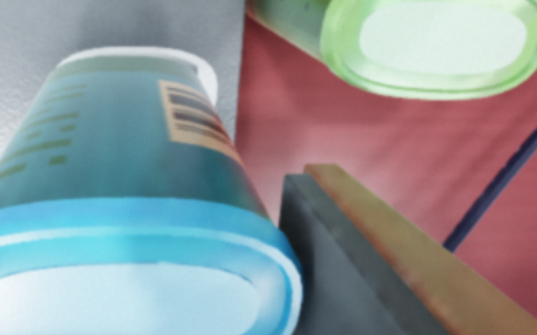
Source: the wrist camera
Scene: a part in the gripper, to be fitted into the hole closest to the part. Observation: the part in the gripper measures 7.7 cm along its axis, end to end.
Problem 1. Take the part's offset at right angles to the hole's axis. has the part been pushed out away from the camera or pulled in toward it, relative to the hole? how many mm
pulled in toward the camera, 4 mm
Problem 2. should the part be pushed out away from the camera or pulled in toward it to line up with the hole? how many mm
pushed out away from the camera, 4 mm
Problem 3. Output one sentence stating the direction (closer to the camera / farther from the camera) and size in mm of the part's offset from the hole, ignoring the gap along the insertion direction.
The part is 4 mm closer to the camera.
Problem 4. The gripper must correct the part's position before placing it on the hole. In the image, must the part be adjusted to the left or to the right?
To the right
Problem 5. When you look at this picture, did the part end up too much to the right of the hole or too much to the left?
left
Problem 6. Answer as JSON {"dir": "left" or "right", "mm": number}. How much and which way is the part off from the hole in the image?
{"dir": "left", "mm": 3}
